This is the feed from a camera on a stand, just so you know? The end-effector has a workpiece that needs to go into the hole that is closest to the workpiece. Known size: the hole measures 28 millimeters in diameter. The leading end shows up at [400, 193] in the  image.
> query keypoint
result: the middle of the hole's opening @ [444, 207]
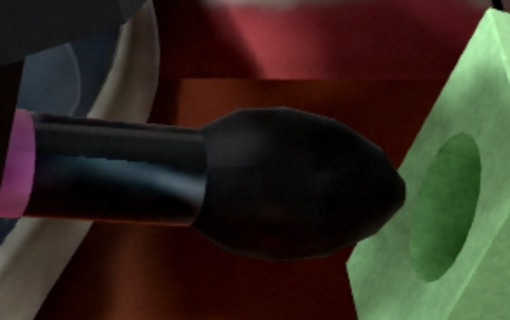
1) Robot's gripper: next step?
Swing the workpiece's back end 10° toward the top of the picture, pivoting on its leading end. Then guide it straight in.
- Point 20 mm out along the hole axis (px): [343, 179]
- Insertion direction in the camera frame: [0.91, 0.24, 0.33]
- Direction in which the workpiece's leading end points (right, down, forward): [0.94, 0.06, 0.35]
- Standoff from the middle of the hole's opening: 9 mm
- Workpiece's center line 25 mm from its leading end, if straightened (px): [272, 158]
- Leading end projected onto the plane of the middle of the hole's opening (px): [444, 205]
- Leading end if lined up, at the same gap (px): [400, 195]
